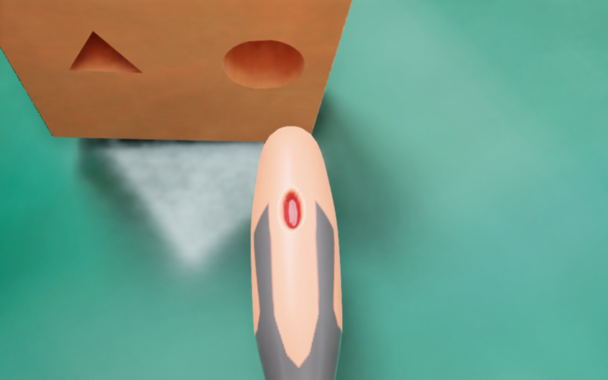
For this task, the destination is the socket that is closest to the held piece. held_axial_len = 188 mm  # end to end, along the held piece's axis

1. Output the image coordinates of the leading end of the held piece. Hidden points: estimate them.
(289, 129)

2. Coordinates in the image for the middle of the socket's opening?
(263, 66)

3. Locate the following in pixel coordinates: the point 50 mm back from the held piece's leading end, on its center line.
(297, 292)

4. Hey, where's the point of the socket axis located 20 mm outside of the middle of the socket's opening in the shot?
(265, 118)

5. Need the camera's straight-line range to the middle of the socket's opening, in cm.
18.8 cm

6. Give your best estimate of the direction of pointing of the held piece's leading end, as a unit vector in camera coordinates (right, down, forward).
[-0.05, -0.92, 0.39]

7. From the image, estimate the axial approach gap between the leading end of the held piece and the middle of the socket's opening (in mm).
27.8 mm

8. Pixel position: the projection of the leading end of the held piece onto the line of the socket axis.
(265, 139)

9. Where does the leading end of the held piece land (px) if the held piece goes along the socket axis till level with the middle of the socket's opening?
(286, 54)

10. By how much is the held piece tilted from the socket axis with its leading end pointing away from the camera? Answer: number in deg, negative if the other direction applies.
0

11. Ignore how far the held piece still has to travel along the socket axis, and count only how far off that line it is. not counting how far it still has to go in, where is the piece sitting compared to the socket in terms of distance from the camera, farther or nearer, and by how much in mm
nearer, 6.0 mm

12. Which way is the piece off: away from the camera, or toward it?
toward
